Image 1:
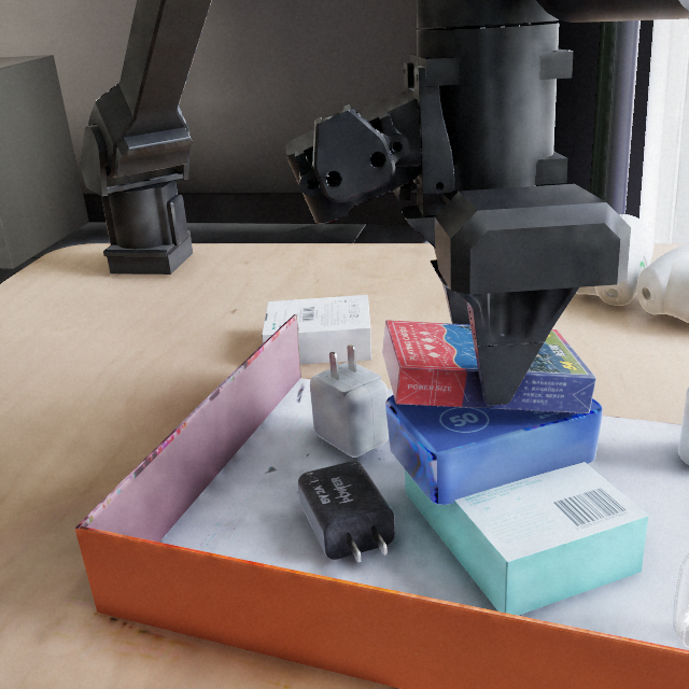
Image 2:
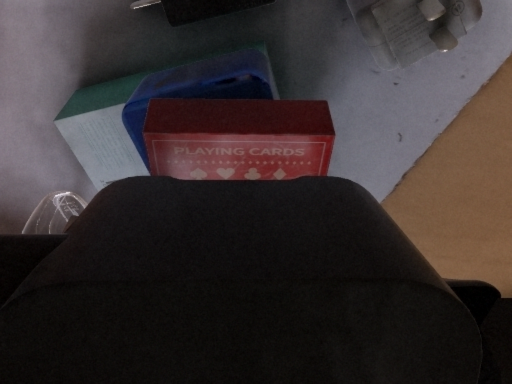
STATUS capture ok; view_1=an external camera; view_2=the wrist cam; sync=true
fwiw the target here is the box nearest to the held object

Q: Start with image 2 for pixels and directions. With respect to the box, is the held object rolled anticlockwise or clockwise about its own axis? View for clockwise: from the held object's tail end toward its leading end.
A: Clockwise
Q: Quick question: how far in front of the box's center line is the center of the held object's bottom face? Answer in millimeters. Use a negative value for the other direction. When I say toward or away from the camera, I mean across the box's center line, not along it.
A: 5.1
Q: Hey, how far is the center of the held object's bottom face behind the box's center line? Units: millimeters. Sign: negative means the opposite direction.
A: -5.1
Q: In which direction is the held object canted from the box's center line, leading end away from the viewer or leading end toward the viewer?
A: Toward
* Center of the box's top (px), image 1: (491, 402)
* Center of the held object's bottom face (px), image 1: (479, 381)
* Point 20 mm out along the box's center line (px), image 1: (492, 364)
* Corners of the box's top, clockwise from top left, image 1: (379, 396), (539, 357), (610, 408), (433, 456)
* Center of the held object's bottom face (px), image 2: (238, 189)
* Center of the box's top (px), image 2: (225, 184)
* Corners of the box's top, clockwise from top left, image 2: (112, 108), (265, 69), (314, 246), (196, 266)
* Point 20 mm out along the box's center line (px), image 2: (220, 216)
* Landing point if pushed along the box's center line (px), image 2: (239, 176)
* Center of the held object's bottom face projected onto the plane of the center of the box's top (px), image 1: (479, 396)
